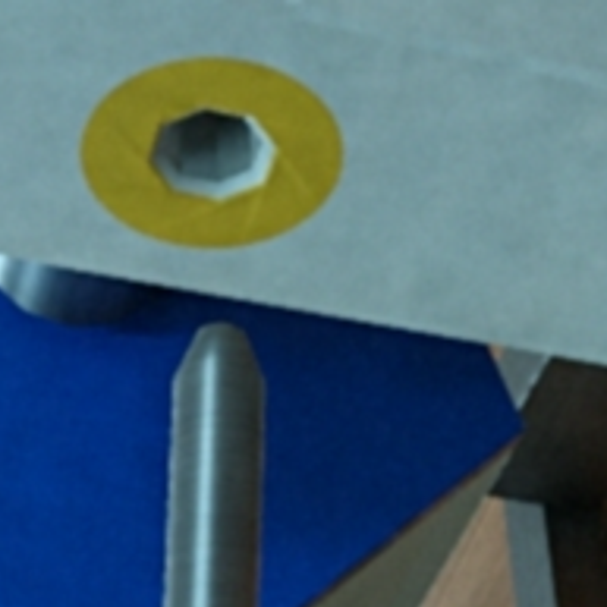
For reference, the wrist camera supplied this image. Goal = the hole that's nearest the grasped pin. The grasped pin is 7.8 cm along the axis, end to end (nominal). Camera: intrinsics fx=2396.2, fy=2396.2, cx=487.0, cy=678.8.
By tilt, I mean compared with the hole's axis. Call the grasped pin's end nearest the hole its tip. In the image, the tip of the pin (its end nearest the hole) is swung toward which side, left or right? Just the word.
right

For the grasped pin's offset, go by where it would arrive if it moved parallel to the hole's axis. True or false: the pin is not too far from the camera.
True

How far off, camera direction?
7.9 mm too close to the camera.

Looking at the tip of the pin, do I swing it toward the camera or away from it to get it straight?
Away
